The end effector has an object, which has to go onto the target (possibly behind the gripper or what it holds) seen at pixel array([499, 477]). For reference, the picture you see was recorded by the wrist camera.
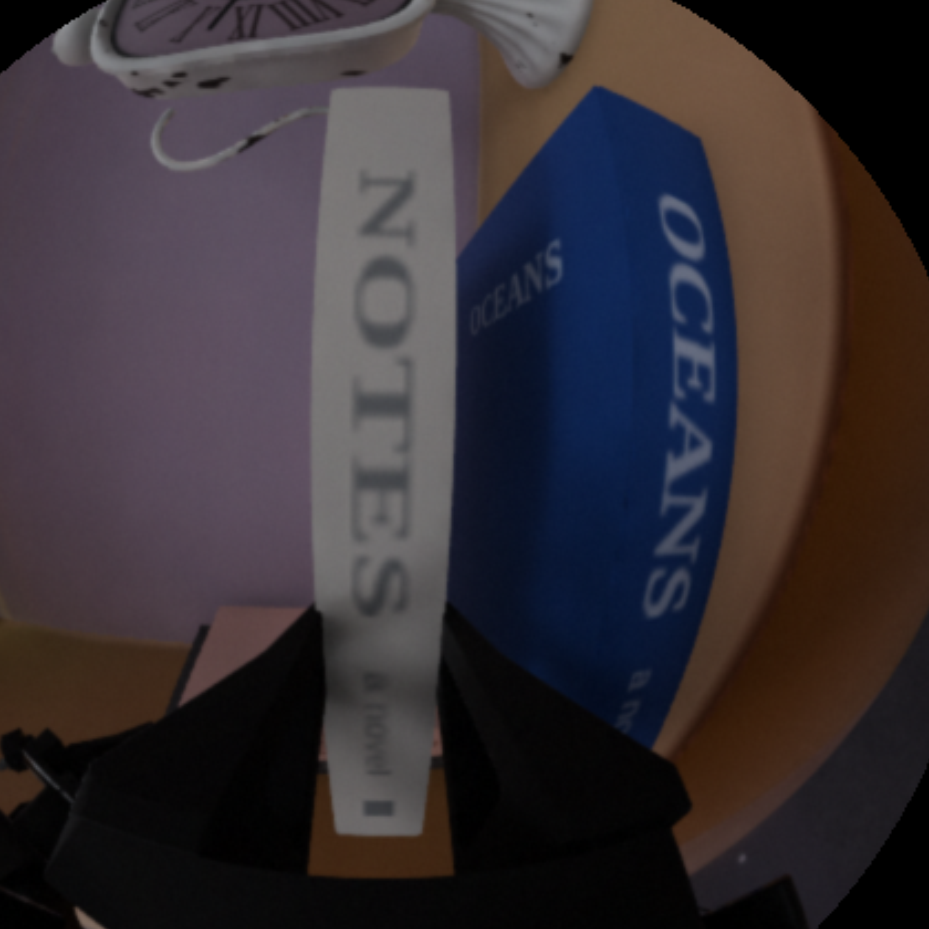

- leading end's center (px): (420, 476)
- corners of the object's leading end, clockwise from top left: (449, 90), (421, 835), (404, 628), (412, 279)
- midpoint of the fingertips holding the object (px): (382, 619)
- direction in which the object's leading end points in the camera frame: [1.00, 0.02, 0.01]
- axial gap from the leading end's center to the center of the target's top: 29.8 mm
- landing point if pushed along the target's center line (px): (487, 478)

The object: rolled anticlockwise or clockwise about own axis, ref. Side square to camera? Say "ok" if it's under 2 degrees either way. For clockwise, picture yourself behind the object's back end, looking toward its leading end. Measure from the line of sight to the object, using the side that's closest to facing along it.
clockwise

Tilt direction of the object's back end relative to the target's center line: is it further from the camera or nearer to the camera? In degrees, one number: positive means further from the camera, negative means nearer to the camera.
5

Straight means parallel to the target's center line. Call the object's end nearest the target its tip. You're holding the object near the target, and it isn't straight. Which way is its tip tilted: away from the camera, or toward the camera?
toward

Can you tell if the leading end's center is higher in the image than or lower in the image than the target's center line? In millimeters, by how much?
lower, 0.4 mm

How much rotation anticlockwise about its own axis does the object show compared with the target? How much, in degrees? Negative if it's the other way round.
0

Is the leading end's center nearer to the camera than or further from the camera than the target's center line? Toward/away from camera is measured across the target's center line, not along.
further
